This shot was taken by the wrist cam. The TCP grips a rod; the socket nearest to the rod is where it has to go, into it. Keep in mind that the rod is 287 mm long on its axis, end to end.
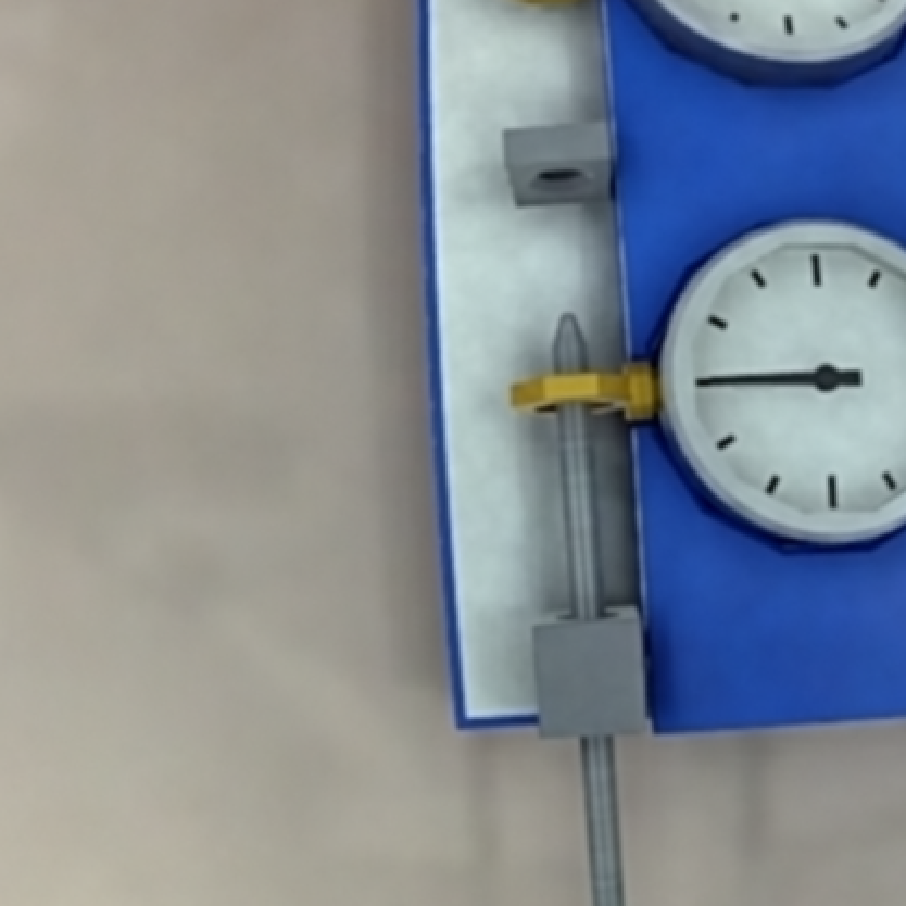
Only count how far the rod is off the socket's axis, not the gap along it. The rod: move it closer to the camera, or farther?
Farther
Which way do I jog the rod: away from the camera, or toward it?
away
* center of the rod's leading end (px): [567, 313]
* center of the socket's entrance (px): [560, 180]
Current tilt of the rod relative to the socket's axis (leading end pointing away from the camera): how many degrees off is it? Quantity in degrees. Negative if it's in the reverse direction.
0.8
